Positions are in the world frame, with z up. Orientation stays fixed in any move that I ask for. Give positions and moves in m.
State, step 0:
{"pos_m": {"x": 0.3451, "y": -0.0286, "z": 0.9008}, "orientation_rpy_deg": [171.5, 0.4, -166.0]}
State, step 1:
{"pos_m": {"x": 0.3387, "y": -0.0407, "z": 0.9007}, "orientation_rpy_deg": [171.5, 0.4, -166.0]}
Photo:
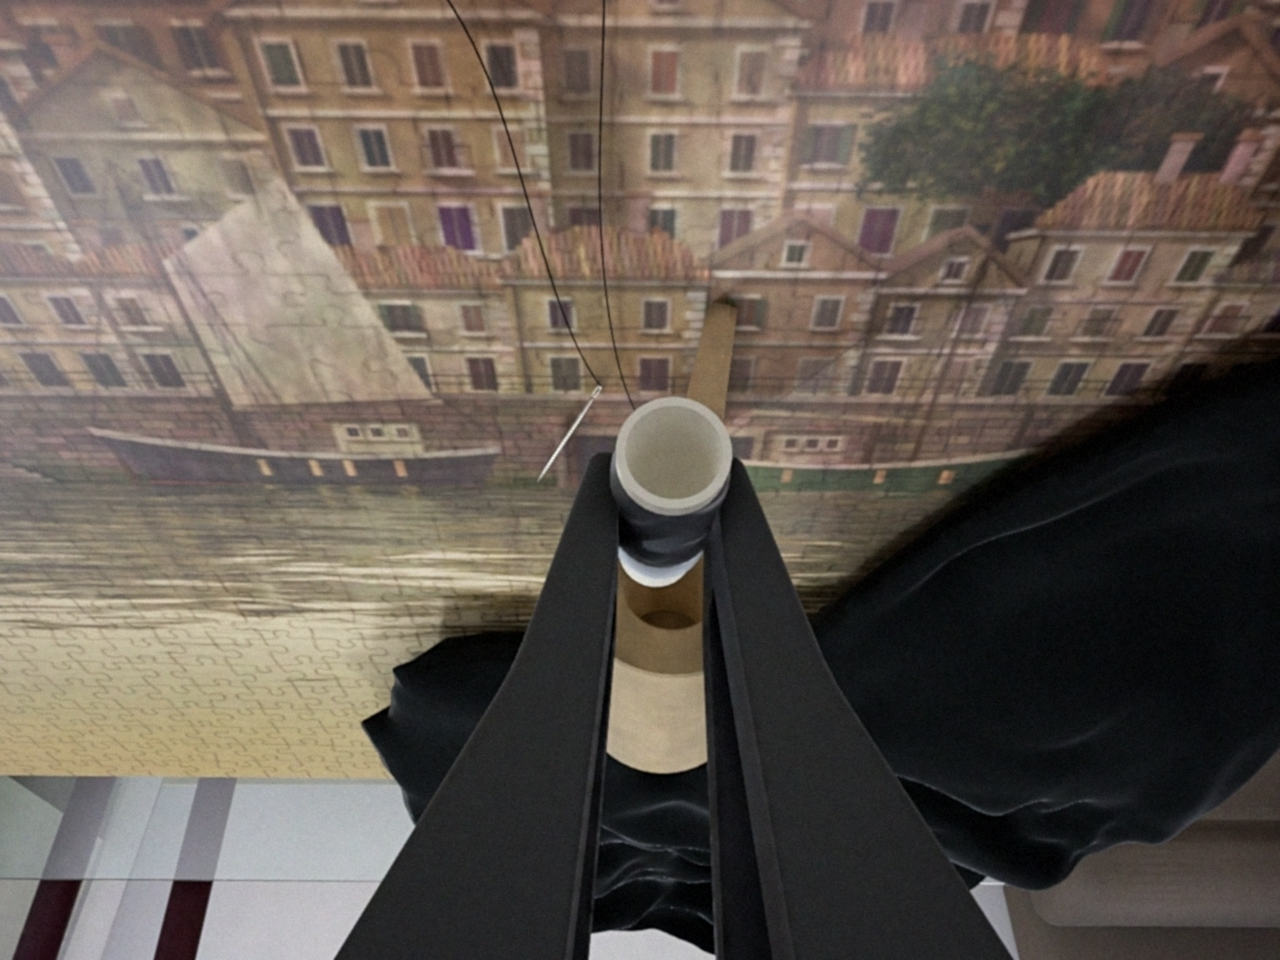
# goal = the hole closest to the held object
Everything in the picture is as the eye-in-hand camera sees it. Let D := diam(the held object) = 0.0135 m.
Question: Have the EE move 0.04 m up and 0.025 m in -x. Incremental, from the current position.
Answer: {"x": -0.0250, "y": 0.0000, "z": 0.0400}
